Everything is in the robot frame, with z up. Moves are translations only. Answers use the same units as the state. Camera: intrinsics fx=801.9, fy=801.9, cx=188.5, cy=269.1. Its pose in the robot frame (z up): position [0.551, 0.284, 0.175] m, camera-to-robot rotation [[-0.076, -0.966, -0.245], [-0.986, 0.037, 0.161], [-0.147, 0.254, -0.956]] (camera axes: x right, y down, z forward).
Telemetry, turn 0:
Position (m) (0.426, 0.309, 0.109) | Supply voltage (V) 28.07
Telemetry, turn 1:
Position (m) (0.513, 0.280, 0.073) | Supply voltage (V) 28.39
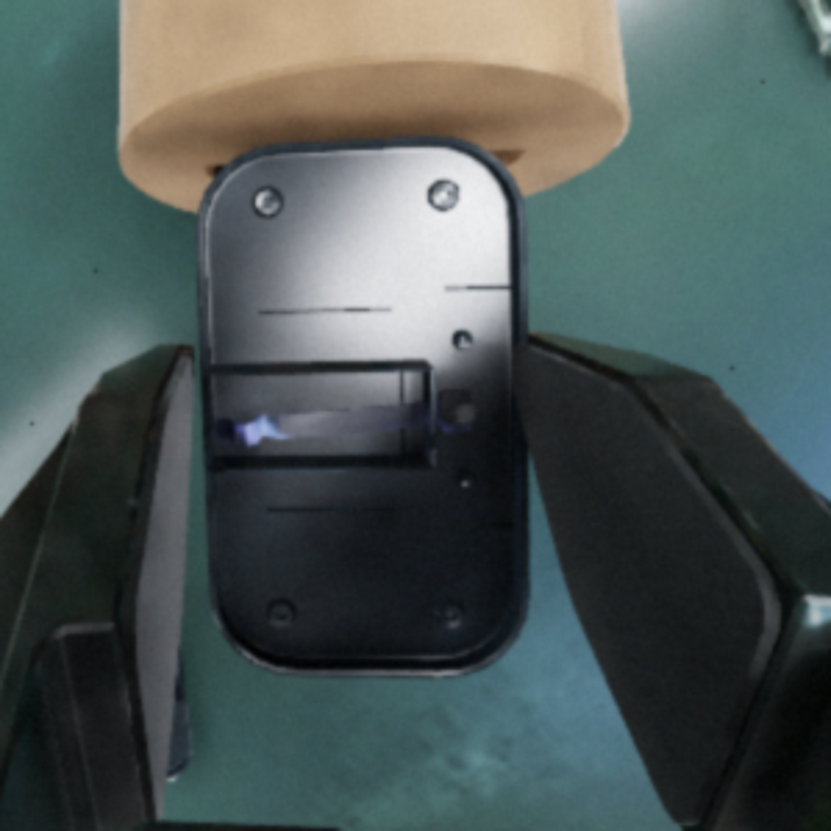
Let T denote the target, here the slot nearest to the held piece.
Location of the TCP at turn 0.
(0.426, 0.309, 0.109)
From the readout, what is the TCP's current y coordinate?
0.280
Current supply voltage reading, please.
28.39 V
